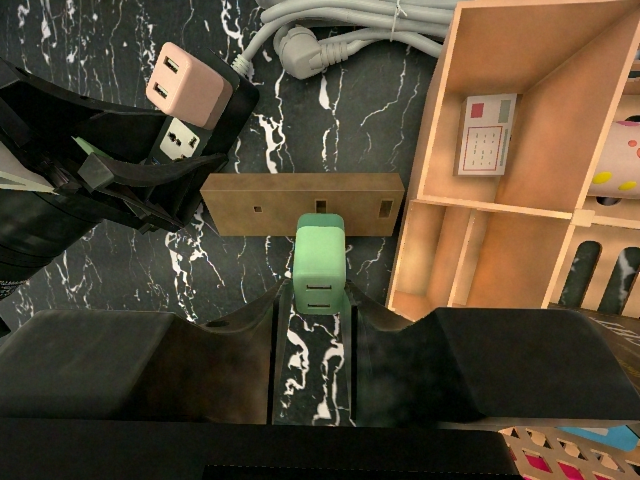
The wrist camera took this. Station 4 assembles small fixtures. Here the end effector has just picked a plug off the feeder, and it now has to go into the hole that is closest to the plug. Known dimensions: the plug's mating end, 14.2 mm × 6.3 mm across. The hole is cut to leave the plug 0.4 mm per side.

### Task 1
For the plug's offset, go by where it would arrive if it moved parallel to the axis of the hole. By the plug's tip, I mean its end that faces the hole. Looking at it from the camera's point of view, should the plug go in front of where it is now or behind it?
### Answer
front
